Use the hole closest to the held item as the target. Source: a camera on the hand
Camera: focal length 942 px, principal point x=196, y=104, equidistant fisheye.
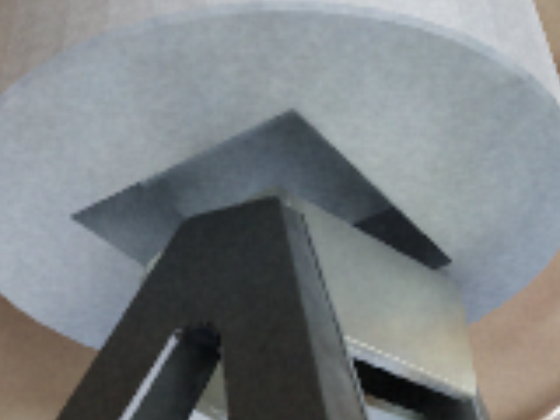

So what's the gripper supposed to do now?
Twist the held item 11 degrees clockwise, as seen from its tail end. Shift the held item 3.8 mm left and 5.5 mm to the near side. Then guide it straight in.
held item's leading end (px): x=302, y=268
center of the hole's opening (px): x=270, y=242
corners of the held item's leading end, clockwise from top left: x=142, y=261, x=280, y=175, x=454, y=272, x=318, y=338
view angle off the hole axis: 57 degrees
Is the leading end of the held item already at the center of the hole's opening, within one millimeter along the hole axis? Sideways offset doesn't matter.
yes
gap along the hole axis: 0.7 mm
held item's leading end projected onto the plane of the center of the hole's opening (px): x=302, y=264
